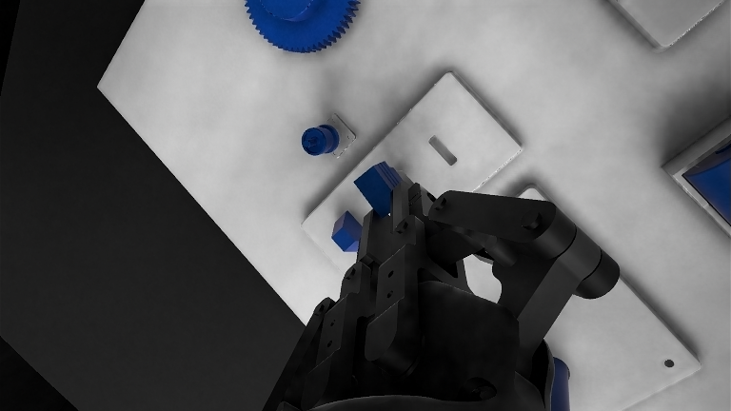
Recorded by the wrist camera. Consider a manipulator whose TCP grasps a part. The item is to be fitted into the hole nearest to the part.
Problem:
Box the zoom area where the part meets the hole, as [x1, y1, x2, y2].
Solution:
[340, 110, 440, 210]
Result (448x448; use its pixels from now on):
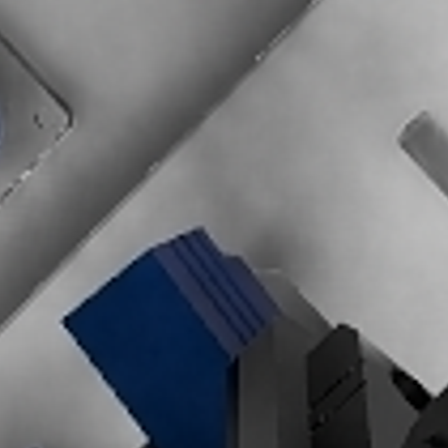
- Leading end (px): [246, 322]
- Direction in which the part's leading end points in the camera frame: [0.36, -0.22, 0.91]
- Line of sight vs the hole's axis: 20.2°
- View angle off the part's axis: 20.4°
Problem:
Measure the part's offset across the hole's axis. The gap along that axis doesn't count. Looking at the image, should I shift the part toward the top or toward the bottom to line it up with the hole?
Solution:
Shift it toward the bottom of the image.
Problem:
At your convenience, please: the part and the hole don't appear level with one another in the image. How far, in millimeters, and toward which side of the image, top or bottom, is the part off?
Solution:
Toward the top, 3.2 mm
